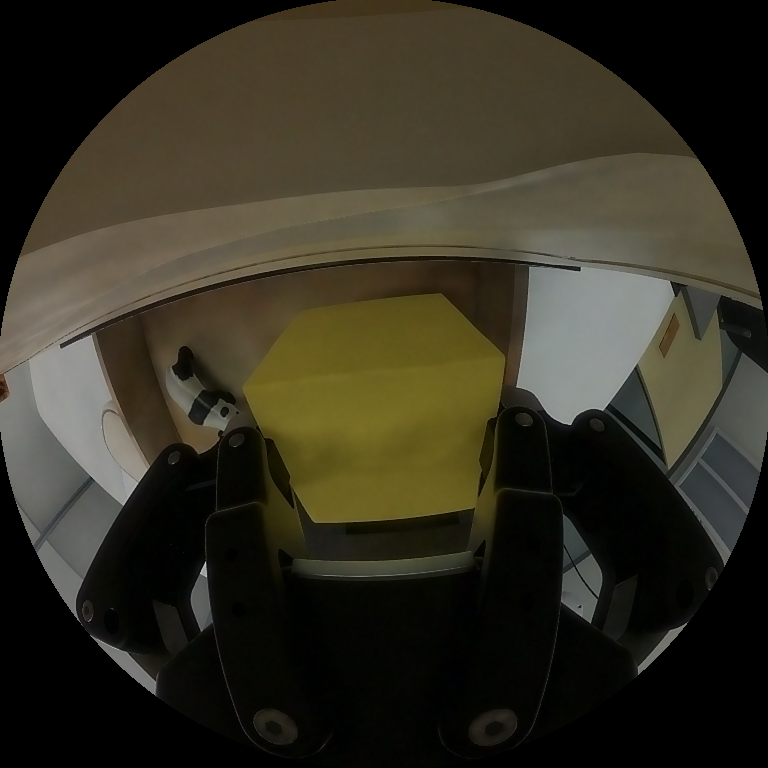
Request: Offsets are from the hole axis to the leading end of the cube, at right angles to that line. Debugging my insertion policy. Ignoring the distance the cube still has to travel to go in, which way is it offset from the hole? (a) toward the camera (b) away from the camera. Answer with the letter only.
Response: a
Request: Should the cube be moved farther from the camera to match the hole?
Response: Yes
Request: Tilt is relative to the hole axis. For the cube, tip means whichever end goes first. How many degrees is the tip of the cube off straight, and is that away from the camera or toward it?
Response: 16°, toward the camera
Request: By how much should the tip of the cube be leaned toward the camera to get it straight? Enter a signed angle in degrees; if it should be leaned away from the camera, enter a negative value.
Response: -16°
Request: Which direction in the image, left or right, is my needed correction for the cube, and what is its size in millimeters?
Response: Right, 3.0 mm
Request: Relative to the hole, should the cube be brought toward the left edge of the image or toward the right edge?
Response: It should be brought toward the right edge.
